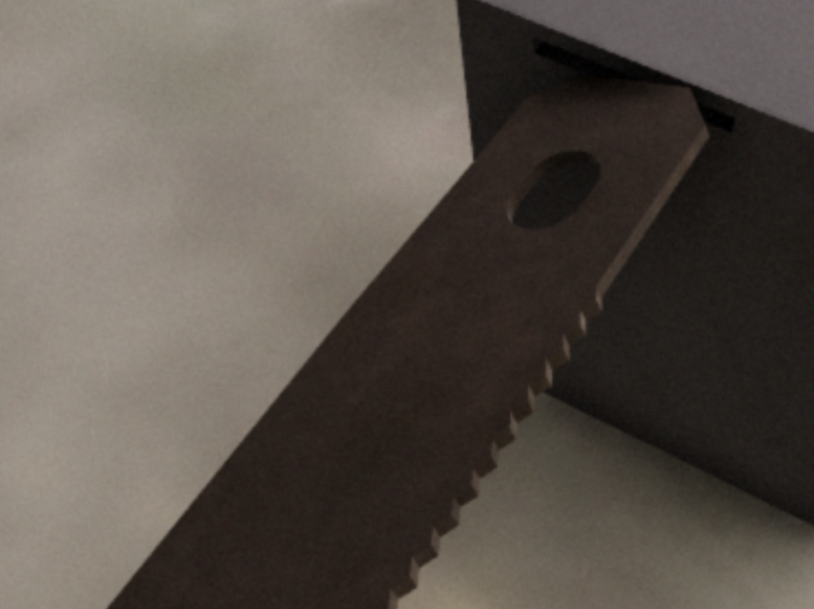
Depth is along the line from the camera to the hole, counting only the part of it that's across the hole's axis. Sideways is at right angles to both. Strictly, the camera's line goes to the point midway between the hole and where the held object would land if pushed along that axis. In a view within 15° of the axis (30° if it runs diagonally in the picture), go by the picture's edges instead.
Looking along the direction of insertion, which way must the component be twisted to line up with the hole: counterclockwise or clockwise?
clockwise

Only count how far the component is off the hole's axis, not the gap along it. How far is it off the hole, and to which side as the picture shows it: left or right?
0.7 mm to the right

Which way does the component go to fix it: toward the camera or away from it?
Away from the camera, 0.8 mm.
